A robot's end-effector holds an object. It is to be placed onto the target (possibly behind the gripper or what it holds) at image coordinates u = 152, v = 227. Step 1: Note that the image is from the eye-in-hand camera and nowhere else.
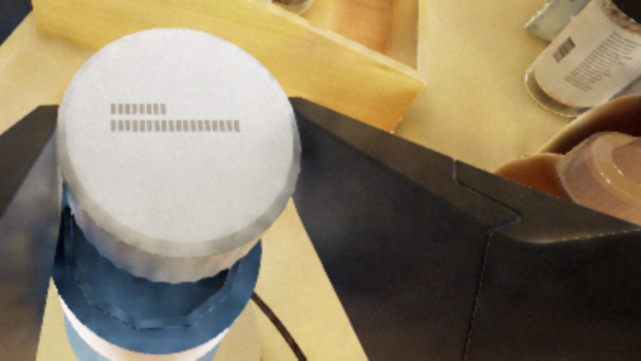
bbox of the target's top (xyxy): [63, 145, 243, 328]
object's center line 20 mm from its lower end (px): x=177, y=129
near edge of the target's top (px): x=138, y=328
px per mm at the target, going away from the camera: 5.2
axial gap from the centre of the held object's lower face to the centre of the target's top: 4.6 mm
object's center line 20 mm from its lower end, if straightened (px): x=175, y=120
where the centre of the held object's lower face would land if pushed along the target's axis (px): x=166, y=181

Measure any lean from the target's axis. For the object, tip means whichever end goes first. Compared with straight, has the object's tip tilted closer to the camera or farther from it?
Farther from the camera.

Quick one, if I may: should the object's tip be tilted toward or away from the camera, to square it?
Toward

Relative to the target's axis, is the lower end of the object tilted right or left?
left

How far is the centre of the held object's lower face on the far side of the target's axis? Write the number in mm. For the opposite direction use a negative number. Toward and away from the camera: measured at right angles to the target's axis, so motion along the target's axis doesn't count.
9.8
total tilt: 5°
